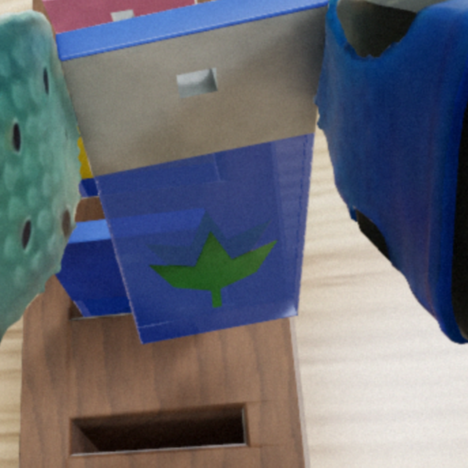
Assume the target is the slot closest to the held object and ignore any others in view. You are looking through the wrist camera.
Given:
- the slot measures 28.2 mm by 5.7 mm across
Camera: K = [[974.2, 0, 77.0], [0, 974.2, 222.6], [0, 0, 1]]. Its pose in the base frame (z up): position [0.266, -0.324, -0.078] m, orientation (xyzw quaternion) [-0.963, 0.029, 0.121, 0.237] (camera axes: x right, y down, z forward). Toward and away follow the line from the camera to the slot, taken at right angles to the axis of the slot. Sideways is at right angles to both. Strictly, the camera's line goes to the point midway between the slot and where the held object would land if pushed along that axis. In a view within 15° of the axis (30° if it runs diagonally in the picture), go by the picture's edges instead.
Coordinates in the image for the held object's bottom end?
(217, 321)

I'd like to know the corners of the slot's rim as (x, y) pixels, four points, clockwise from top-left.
(68, 417), (243, 404), (246, 444), (68, 456)

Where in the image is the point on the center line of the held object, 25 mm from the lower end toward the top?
(211, 253)

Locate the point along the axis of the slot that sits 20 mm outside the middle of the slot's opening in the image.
(130, 393)

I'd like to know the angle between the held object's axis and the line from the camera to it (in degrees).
22.4

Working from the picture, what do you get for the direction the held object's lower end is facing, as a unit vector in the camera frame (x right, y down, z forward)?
[0.16, 0.47, 0.87]

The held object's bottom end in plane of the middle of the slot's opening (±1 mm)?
no

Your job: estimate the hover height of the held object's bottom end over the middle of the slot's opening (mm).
4

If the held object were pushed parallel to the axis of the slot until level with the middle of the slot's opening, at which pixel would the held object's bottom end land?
(220, 330)

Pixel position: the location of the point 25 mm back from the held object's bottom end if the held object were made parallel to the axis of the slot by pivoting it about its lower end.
(195, 257)

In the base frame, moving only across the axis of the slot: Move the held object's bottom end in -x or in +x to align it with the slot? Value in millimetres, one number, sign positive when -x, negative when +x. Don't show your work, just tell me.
12

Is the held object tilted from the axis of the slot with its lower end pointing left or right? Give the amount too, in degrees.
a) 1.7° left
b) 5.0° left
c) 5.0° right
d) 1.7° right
b

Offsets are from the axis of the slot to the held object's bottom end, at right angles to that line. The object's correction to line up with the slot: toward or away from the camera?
Toward

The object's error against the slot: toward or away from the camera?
Away

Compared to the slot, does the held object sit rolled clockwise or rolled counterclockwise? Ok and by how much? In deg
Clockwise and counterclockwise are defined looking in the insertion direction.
7.9° counterclockwise

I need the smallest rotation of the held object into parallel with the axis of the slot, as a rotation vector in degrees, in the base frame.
[1, -5, 0]

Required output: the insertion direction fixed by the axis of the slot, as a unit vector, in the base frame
[0.00, 0.00, -1.00]

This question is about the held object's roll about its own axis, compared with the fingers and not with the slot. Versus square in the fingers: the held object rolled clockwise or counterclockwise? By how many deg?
7.3° counterclockwise
